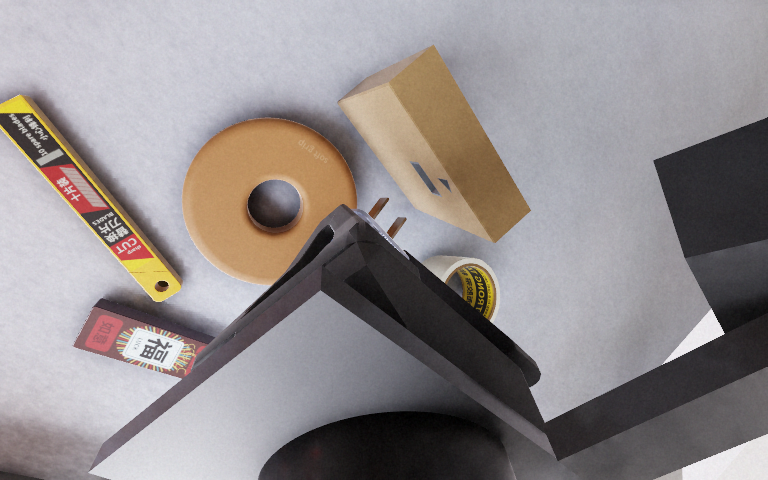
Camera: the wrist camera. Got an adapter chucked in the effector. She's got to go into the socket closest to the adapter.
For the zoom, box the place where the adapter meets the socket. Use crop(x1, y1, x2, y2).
crop(360, 140, 480, 260)
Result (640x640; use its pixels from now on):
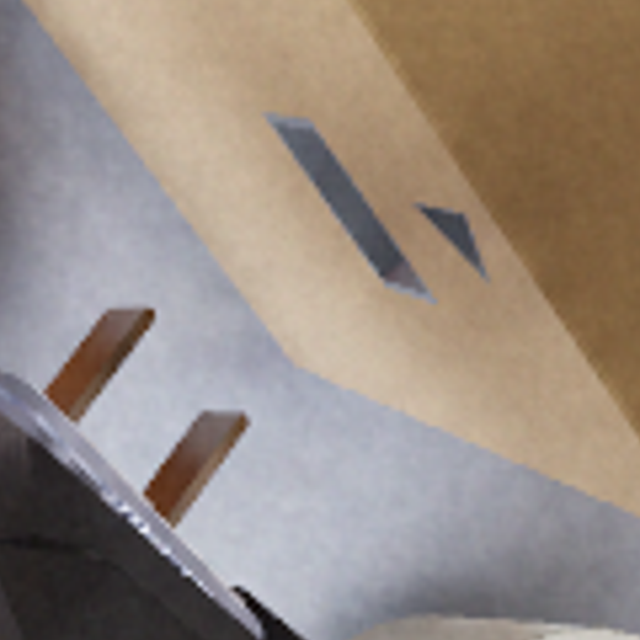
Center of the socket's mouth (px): [349, 208]
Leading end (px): [181, 363]
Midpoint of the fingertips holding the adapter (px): [29, 521]
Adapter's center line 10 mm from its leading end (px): [114, 453]
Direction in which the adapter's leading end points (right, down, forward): [0.56, -0.77, 0.32]
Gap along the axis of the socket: 19.7 mm
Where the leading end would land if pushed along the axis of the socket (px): [354, 211]
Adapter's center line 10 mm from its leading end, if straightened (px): [91, 441]
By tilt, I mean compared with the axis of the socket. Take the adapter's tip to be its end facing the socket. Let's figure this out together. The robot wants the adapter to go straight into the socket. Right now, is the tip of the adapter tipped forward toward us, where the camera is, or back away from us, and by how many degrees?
Back away from us, 15 degrees.
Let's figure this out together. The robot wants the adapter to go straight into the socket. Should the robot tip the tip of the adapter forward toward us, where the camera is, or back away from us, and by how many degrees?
Forward toward us, 15 degrees.
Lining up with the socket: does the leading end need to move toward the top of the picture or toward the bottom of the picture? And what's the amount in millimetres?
Up, 0.5 mm
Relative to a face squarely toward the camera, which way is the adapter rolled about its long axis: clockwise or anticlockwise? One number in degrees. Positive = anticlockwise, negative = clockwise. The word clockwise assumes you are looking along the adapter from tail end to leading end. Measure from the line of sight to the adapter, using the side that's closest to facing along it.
-28
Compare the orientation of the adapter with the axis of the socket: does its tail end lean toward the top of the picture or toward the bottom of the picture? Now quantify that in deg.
Down, 11 deg
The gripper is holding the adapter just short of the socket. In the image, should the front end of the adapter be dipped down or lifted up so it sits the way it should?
down
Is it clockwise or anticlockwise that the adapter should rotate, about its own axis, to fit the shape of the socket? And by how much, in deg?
Anticlockwise, 4 deg
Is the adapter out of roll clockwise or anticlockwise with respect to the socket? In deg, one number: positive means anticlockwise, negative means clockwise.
-4
